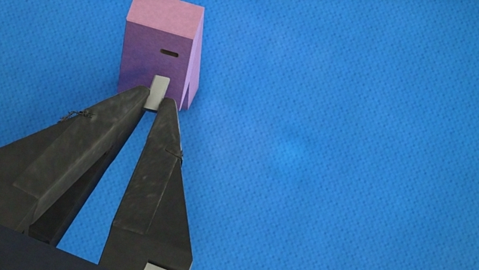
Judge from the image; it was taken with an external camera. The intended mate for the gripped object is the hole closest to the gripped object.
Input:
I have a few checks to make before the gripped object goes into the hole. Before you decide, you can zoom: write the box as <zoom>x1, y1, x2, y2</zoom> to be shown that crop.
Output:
<zoom>110, 30, 210, 130</zoom>
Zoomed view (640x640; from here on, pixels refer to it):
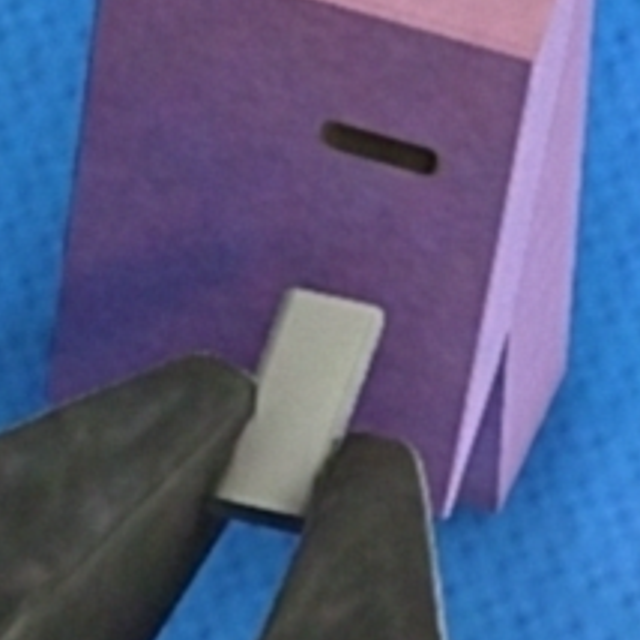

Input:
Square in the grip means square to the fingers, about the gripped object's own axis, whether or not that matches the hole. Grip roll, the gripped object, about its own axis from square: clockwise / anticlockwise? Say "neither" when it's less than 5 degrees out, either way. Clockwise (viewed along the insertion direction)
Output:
Anticlockwise

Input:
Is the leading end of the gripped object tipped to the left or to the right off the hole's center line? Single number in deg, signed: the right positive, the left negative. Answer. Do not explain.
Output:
1.1

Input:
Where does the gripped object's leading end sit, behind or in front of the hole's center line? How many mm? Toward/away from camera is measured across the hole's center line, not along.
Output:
Behind, 3.0 mm

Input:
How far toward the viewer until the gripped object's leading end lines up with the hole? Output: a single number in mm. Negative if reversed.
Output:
3.0

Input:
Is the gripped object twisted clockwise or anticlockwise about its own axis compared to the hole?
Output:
Anticlockwise

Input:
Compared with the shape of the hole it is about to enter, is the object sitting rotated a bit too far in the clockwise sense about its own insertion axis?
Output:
No

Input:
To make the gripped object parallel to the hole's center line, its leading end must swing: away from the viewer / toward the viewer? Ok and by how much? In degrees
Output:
Toward, 0.9 degrees

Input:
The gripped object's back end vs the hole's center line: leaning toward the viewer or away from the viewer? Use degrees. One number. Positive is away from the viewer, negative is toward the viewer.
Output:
-0.9
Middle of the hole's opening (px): (381, 148)
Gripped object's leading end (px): (334, 307)
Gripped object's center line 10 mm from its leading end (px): (275, 466)
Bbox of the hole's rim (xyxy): [325, 123, 436, 174]
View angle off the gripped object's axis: 54.7 degrees
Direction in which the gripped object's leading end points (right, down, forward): [0.25, -0.79, 0.56]
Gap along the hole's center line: 7.7 mm
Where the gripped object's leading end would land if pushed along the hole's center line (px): (375, 184)
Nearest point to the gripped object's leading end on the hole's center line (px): (339, 272)
